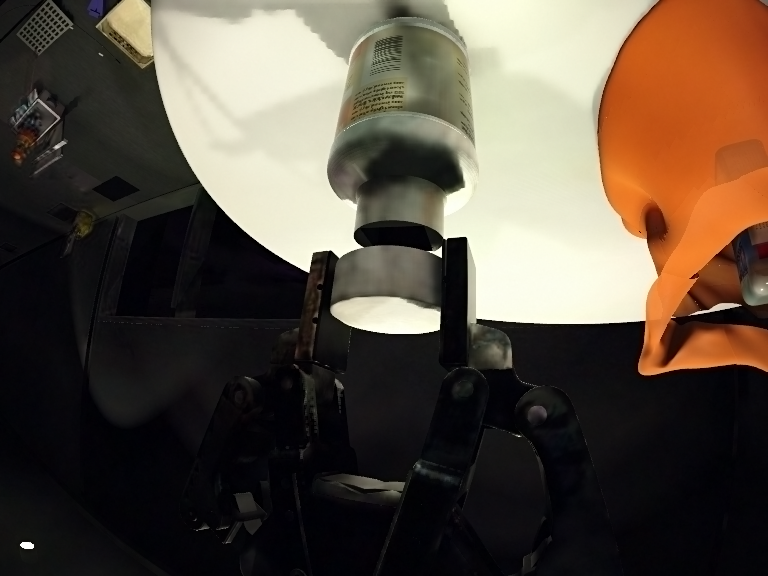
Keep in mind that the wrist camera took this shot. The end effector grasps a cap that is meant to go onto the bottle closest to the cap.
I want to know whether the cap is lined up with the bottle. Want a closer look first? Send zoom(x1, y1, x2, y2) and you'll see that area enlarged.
zoom(290, 160, 480, 350)
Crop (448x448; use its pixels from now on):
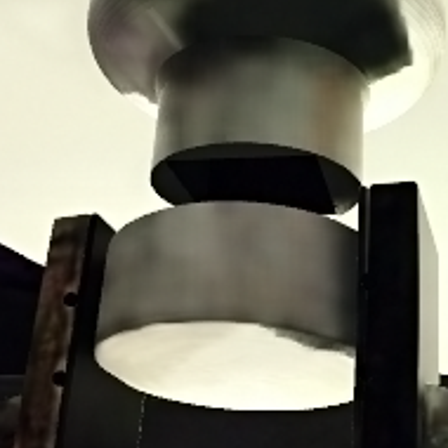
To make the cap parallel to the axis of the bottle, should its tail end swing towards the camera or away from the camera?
Away
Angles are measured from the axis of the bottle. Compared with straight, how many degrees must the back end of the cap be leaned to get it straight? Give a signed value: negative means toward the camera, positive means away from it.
+6.5°
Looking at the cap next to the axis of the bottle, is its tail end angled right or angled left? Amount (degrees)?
Right, 0.1°
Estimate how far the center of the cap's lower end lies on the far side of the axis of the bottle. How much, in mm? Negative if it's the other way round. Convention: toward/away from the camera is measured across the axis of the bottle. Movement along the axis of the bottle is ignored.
0.0
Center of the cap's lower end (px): [247, 268]
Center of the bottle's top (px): [255, 189]
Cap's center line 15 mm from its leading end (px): [239, 371]
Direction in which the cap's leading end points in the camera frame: [0.08, -0.93, 0.37]
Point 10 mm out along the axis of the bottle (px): [251, 254]
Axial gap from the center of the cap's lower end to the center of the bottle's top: 12.1 mm
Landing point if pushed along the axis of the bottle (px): [252, 189]
